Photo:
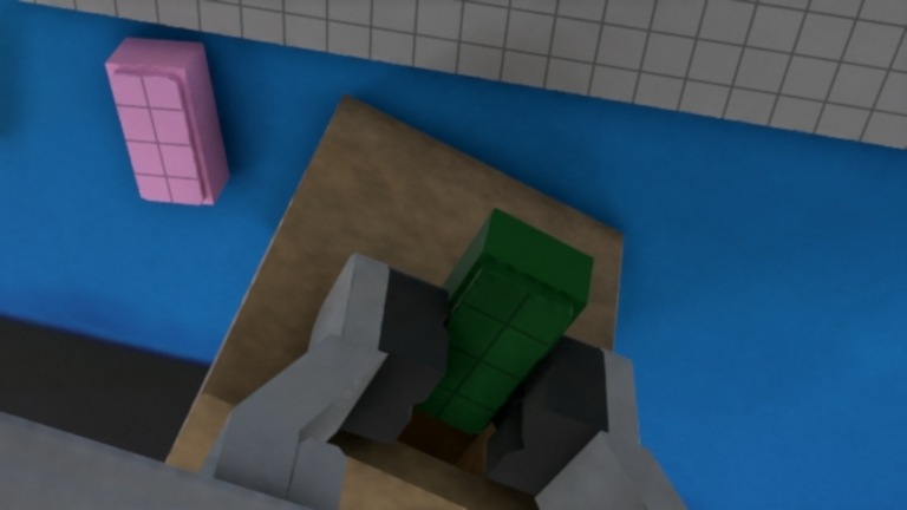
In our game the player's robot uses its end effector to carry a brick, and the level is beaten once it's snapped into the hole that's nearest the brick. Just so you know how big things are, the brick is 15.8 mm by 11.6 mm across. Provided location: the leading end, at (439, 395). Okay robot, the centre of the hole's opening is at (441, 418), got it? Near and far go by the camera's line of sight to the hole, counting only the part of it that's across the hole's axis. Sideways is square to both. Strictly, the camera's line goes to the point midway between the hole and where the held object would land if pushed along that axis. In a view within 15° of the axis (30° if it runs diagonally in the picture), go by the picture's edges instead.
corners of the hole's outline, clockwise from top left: (396, 357), (502, 407), (488, 481), (374, 430)
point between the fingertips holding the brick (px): (473, 325)
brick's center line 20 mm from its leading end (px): (499, 313)
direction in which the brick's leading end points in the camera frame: [-0.43, 0.65, 0.63]
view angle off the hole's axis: 42°
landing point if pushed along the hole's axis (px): (430, 405)
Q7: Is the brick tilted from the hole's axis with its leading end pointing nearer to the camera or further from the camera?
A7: nearer
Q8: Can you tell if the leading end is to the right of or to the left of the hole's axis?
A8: left
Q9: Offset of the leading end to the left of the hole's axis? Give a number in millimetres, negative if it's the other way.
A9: 2
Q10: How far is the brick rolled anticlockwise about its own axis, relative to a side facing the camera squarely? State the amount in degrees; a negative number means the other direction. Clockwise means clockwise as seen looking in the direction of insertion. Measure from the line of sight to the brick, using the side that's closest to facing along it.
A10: 16
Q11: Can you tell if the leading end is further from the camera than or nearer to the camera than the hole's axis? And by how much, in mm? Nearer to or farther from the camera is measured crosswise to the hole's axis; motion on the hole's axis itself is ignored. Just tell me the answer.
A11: 1 mm further
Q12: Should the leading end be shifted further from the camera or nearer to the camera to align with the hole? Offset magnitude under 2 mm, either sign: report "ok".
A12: ok
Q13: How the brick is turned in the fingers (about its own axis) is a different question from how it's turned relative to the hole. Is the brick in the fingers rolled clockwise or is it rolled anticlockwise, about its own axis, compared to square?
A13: clockwise
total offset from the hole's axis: 3 mm
